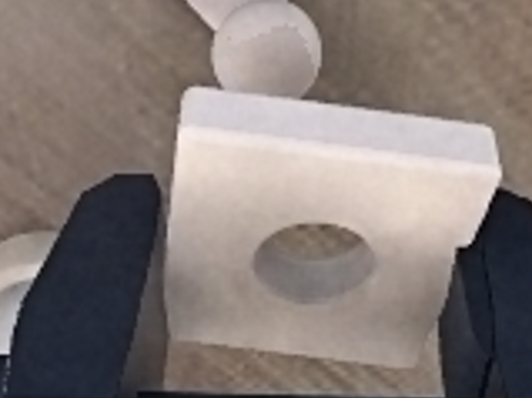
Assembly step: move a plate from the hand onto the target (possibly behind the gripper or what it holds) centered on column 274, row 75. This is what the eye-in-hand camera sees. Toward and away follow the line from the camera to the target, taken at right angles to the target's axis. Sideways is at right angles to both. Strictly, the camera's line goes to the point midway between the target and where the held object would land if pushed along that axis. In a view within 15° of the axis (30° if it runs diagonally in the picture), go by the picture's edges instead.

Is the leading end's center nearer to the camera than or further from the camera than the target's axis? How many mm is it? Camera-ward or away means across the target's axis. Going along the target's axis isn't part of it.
further, 9 mm
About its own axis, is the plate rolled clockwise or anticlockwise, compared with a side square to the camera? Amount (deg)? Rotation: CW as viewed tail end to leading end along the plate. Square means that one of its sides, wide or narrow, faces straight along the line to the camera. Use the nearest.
clockwise, 10.3°
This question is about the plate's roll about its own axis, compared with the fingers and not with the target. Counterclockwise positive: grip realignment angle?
+9.3°
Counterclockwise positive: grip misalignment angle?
-9.3°
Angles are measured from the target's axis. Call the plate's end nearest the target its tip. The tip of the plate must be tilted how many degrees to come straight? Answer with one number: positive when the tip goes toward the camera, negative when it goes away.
-10.5°
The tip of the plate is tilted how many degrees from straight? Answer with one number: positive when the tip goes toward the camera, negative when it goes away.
+10.5°
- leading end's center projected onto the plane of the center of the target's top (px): [278, 124]
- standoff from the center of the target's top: 32 mm
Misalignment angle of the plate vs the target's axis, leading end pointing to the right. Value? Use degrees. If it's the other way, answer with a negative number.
14.4
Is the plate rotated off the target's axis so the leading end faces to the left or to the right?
right
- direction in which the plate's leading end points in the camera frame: [0.07, -0.74, 0.66]
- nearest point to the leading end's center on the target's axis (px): [308, 161]
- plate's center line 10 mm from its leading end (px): [311, 264]
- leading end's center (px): [311, 216]
